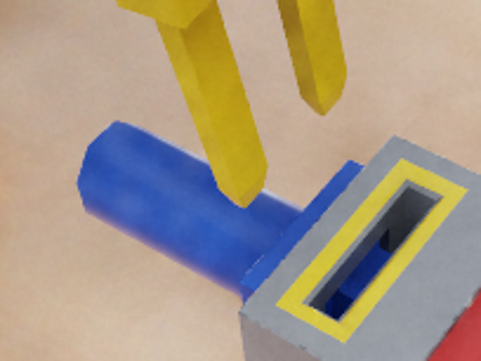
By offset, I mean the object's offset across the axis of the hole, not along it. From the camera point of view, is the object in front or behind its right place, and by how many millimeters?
Behind, 8 mm

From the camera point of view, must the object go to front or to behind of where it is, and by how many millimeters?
To front, 8 mm

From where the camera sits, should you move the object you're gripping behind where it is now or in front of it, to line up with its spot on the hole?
In front

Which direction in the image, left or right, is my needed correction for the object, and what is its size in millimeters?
Right, 12 mm

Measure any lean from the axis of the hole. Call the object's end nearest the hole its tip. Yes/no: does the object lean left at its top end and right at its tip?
yes

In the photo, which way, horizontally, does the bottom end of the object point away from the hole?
Right
